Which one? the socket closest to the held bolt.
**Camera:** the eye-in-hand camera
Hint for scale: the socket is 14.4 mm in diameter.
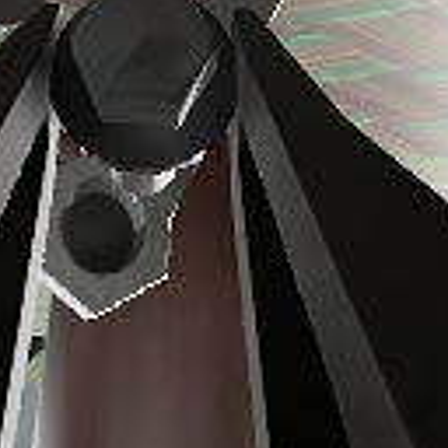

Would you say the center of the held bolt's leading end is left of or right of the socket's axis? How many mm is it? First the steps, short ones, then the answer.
Leading end at (142, 162), socket at (103, 223)
Gap along the axis ≈ 16.1 mm
Pushed straight in, it lands at (132, 178)
Its miss has a component of 28.2 px right
Scale that way ≈ 5.97 px/mm
Offset = 28.2 / 5.97 = 4.7 mm
Final answer: Right, 4.7 mm
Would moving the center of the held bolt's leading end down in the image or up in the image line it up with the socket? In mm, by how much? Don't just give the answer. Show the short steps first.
Leading end at (142, 162), socket at (103, 223)
Gap along the axis ≈ 16.1 mm
Pushed straight in, it lands at (132, 178)
Its miss has a component of 45.1 px up in the image
Scale that way ≈ 6.83 px/mm
Offset = 45.1 / 6.83 = 6.6 mm
Final answer: Down, 6.6 mm
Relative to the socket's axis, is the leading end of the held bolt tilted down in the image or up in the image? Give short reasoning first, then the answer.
Leading end at (142, 162)
30 mm back along its center line: (144, 61)
If it were straight, that would be at (167, 120)
The difference has a component of 60.9 px up in the image
At about 8.49 px/mm, that's 60.9 / 8.49 = 7.2 mm
Its back end leans asin(7.2 / 30) = 14° that way, so its leading end points down in the image
Final answer: Down
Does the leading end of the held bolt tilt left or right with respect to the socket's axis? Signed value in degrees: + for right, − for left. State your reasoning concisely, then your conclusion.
Leading end at (142, 162)
30 mm back along its center line: (144, 61)
If it were straight, that would be at (167, 120)
The difference has a component of 21.3 px left
At about 7.98 px/mm, that's 21.3 / 7.98 = 2.7 mm
Its back end leans asin(2.7 / 30) = 5° that way, so its leading end points right
Final answer: 5
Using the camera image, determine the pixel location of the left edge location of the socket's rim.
(59, 222)
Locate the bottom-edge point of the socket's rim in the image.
(102, 275)
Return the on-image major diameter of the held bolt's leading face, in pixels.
71 px
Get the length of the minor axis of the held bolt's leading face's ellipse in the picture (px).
66 px
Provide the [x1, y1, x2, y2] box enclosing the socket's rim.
[60, 174, 146, 275]
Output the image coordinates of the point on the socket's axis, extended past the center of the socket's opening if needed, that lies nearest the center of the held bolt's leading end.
(110, 211)
